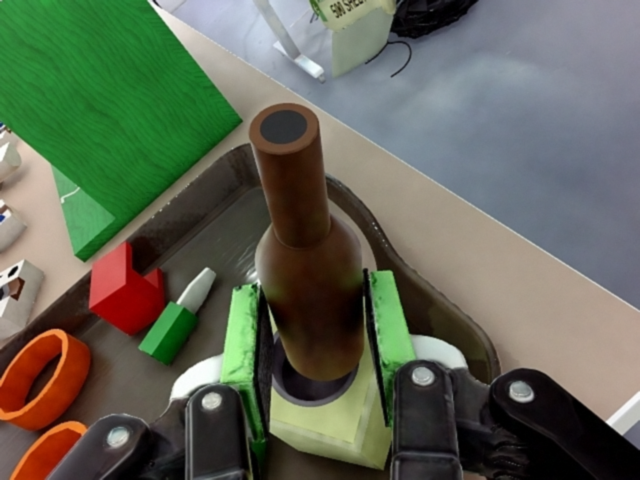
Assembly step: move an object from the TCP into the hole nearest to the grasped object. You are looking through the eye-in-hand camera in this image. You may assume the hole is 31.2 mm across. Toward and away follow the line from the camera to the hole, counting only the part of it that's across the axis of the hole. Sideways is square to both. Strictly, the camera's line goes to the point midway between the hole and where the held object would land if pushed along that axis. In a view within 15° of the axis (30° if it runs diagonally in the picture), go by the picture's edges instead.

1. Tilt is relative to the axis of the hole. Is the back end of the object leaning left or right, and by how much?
Right, 6°

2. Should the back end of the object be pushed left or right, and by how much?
Left, 6°

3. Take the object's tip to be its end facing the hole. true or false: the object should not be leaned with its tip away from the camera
false

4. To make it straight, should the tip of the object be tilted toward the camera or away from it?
The tip should be tilted 4° away from the camera.

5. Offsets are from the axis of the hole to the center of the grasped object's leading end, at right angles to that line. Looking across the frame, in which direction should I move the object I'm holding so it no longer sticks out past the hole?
To the left.

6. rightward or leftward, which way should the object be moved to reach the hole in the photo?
leftward
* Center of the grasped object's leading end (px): (324, 342)
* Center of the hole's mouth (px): (311, 357)
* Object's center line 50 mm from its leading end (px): (311, 270)
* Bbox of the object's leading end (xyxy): [285, 306, 364, 381]
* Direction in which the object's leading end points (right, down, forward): [0.08, 0.55, 0.83]
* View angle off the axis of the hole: 18 degrees
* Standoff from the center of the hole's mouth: 13.1 mm
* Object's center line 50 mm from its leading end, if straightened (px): (299, 288)
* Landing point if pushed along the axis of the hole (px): (329, 352)
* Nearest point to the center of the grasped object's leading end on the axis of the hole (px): (306, 348)
